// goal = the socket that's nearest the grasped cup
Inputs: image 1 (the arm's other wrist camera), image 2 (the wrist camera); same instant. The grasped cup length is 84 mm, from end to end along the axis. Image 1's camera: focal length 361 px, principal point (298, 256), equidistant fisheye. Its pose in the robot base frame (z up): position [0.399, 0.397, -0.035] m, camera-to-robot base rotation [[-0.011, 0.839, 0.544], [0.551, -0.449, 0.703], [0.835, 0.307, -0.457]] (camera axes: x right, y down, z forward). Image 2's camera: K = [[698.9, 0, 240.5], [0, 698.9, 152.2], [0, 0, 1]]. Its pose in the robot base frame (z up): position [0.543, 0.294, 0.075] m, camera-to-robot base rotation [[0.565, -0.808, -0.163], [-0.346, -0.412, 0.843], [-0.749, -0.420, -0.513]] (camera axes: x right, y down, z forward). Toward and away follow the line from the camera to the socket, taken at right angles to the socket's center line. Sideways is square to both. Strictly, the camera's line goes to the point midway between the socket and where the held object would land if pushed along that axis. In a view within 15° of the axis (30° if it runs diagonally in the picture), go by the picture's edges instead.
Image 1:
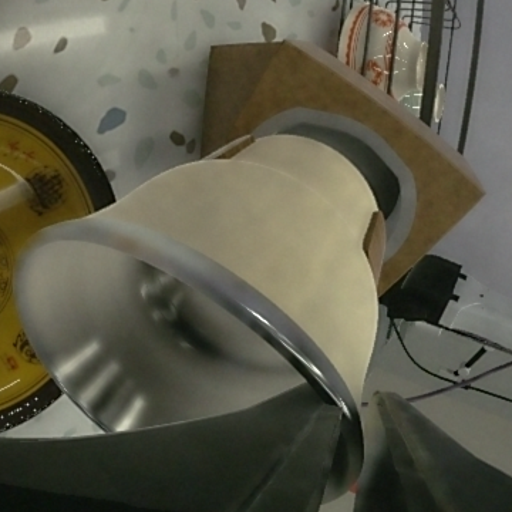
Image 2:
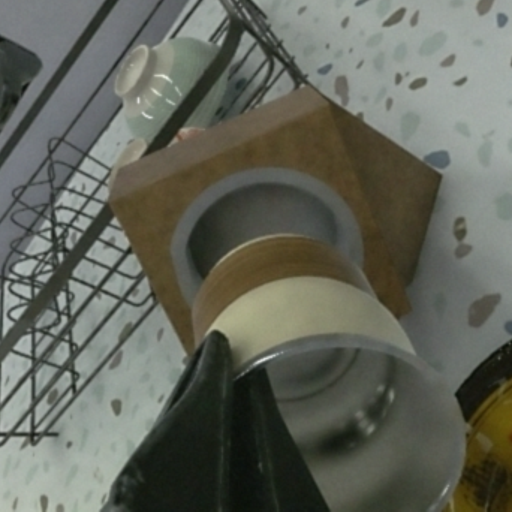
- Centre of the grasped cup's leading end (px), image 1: (290, 222)
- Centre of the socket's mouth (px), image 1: (319, 200)
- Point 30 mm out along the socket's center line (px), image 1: (304, 233)
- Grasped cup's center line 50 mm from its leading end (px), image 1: (228, 307)
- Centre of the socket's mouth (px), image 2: (267, 261)
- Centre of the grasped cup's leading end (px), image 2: (279, 308)
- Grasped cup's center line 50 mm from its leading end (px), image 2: (304, 388)
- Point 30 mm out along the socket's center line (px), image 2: (275, 292)
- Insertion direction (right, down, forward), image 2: [-0.07, -0.25, 0.97]
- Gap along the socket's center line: 30.9 mm
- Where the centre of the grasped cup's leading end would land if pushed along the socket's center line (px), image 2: (270, 275)
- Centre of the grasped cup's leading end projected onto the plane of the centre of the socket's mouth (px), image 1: (308, 190)
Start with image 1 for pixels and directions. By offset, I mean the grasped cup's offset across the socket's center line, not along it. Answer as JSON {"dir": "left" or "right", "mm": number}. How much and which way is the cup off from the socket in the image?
{"dir": "left", "mm": 6.3}
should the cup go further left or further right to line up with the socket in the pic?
further right
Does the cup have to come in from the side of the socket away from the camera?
No
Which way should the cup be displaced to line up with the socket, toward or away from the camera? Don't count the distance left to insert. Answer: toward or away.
away
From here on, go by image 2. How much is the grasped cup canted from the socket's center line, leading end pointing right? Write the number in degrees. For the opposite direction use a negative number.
-1
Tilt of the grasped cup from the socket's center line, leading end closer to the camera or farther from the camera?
Closer
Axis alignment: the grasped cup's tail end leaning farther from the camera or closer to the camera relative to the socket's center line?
Farther
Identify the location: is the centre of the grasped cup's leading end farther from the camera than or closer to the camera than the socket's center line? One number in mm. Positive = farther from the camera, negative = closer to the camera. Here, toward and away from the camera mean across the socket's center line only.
6.7
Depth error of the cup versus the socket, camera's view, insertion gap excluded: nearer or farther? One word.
farther
